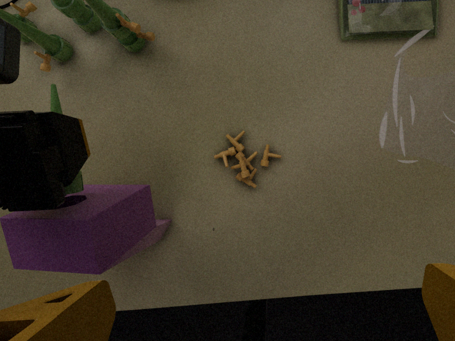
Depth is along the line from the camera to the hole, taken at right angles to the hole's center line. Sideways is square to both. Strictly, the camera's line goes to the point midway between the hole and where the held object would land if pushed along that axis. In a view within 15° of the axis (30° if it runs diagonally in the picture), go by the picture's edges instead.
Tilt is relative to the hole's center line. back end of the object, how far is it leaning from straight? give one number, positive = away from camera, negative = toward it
+6°
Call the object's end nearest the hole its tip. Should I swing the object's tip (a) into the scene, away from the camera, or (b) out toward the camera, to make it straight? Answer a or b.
a
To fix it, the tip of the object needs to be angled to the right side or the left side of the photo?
It needs to be angled to the right side.
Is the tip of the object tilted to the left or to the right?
The tip is tilted to the left.
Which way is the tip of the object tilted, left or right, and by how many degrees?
Left, 5 degrees
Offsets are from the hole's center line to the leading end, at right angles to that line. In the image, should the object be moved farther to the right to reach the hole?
No
